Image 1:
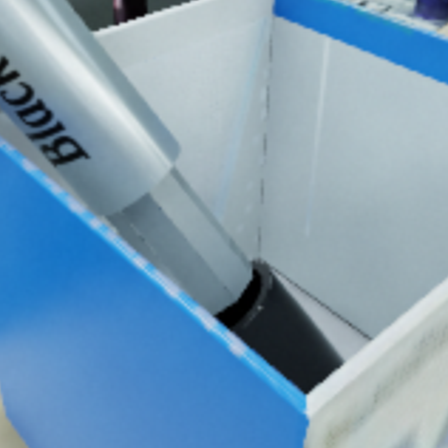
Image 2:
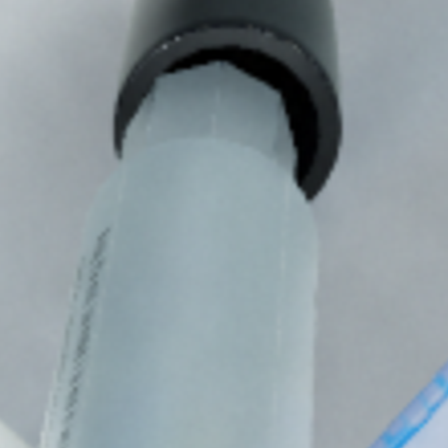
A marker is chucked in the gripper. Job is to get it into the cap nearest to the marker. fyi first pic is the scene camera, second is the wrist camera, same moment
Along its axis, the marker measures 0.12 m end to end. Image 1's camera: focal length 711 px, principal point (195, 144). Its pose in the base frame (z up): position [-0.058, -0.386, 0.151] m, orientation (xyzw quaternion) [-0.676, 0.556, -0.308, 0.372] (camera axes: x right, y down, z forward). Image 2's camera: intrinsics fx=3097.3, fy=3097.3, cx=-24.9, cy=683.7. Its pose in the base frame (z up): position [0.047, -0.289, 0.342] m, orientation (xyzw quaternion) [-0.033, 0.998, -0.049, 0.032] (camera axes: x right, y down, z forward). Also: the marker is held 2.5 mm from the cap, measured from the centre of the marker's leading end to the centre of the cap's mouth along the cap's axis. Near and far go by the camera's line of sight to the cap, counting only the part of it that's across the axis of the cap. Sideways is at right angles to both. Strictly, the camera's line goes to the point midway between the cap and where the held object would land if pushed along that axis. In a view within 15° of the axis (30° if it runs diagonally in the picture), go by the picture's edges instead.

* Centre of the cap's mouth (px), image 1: (225, 301)
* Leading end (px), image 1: (220, 288)
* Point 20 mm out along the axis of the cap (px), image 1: (164, 232)
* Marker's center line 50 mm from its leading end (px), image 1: (60, 97)
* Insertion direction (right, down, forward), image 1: [0.60, 0.73, 0.32]
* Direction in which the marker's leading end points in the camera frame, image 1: [0.58, 0.75, 0.31]
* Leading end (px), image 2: (210, 142)
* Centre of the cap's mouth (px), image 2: (227, 134)
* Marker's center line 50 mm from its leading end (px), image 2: (182, 365)
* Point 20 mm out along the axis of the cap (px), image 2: (222, 217)
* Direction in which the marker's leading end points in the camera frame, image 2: [0.11, -0.52, 0.85]
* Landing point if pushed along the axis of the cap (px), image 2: (211, 132)
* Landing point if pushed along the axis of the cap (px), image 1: (227, 296)
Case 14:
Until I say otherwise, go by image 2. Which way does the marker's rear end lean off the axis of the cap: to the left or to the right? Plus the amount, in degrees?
Left, 1 degree
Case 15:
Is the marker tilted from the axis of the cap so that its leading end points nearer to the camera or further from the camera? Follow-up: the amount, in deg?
Further, 1 degree
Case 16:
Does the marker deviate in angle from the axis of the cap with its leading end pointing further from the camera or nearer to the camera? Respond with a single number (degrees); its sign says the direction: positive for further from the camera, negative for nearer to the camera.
1
